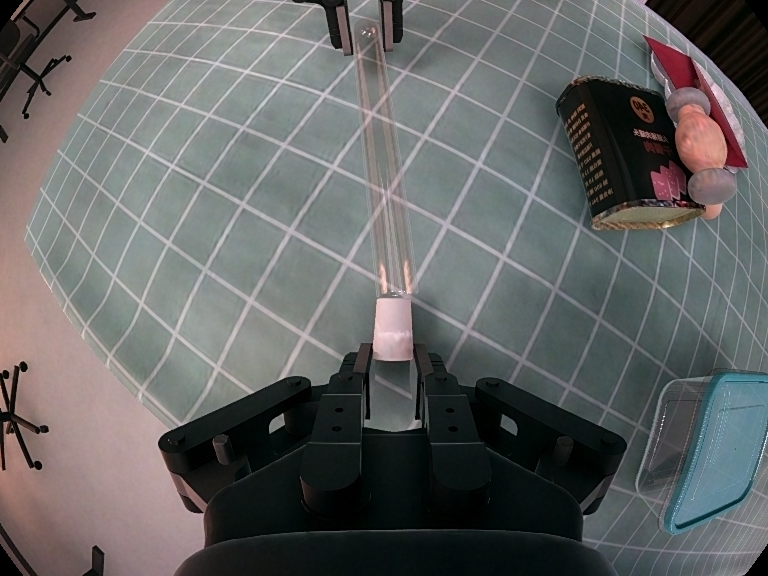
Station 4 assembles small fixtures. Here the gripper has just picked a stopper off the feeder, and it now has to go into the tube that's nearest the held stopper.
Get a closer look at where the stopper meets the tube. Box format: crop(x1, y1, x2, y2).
crop(330, 270, 450, 390)
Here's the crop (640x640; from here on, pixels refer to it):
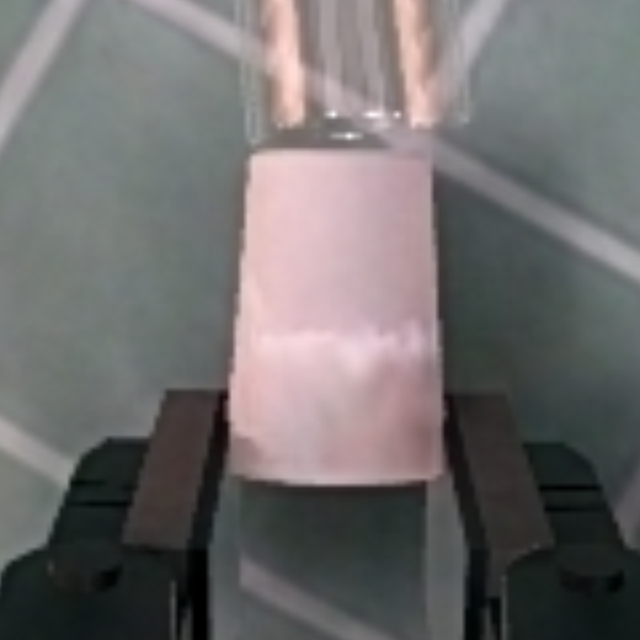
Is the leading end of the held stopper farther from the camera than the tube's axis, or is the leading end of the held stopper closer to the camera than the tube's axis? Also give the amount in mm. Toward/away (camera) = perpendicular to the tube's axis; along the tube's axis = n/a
Can't tell exactly from this view: somewhere between 9.0 mm closer and 14.0 mm farther. A closer look or another angle would help.
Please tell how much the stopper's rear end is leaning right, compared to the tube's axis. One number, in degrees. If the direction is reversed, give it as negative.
-7
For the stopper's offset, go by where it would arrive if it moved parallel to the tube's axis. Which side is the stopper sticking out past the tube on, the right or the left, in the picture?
left
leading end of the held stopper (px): (340, 153)
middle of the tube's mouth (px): (359, 131)
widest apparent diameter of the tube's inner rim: 205 px
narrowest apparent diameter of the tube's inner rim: 18 px
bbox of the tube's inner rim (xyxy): [258, 116, 462, 144]
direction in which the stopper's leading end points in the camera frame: [0.02, -1.00, 0.09]
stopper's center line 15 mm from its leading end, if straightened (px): (358, 323)
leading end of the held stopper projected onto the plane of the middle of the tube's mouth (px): (338, 133)
